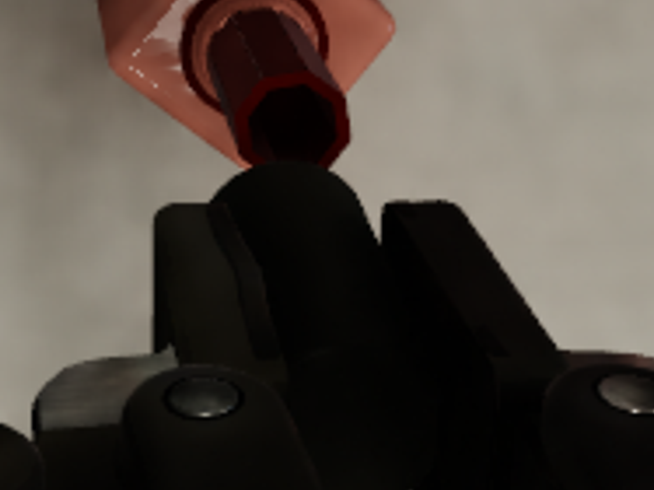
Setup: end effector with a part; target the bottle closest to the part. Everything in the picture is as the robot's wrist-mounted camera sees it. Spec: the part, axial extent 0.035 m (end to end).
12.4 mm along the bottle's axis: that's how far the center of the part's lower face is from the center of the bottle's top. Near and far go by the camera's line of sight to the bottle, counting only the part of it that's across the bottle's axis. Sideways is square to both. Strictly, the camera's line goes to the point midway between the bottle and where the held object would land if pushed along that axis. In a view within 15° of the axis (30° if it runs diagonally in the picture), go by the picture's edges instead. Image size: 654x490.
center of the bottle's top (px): [292, 127]
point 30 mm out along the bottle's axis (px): [342, 227]
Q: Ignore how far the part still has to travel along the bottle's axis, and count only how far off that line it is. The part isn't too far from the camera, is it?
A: Yes, it is.
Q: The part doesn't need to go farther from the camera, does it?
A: No, it doesn't.
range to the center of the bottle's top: 19.5 cm
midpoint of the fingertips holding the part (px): [299, 296]
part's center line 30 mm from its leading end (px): [337, 400]
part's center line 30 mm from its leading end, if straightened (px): [332, 362]
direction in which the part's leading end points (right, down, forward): [0.00, -0.37, 0.93]
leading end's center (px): [282, 234]
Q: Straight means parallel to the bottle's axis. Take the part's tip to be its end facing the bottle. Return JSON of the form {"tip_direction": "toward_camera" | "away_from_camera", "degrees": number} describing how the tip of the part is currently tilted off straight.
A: {"tip_direction": "toward_camera", "degrees": 7}
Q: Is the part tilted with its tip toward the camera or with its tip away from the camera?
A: It's tilted 7° with its tip toward the camera.
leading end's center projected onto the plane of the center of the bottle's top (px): [265, 193]
